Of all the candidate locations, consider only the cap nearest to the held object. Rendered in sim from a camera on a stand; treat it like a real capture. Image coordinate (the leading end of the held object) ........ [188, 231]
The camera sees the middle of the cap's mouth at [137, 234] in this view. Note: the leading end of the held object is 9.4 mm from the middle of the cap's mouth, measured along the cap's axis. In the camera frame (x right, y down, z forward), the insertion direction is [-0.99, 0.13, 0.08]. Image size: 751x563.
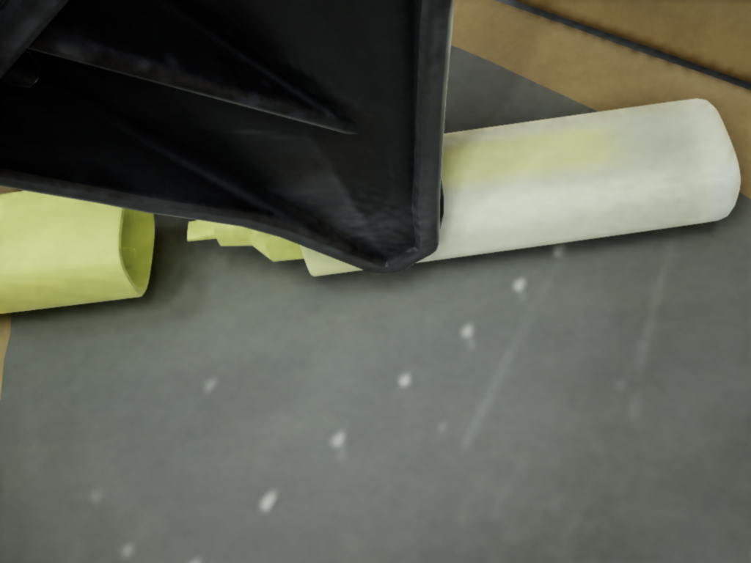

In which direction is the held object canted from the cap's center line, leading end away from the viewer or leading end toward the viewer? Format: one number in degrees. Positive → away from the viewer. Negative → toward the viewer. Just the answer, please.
1

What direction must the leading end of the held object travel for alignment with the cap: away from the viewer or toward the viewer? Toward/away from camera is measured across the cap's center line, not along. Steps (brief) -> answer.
Leading end at [188, 231], cap at [137, 234]
Gap along the axis ≈ 9.4 mm
Pushed straight in, it lands at [141, 237]
Its miss has a component of 2.9 px away from the viewer
Scale that way ≈ 1.81 px/mm
Offset = 2.9 / 1.81 = 1.6 mm
=> toward

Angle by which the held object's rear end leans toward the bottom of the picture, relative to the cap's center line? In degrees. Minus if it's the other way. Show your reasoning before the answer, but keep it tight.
Leading end at [188, 231]
50 mm back along its center line: [447, 195]
If it were straight, that would be at [448, 196]
The difference has a component of 1.5 px toward the top of the picture
At about 5.38 px/mm, that's 1.5 / 5.38 = 0.3 mm
Its rear end leans asin(0.3 / 50) = 0° that way
=> 0

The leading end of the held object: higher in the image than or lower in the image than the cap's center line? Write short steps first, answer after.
Leading end at [188, 231], cap at [137, 234]
Gap along the axis ≈ 9.4 mm
Pushed straight in, it lands at [141, 237]
Its miss has a component of 3.4 px toward the bottom of the picture
Scale that way ≈ 5.24 px/mm
Offset = 3.4 / 5.24 = 0.6 mm
=> lower
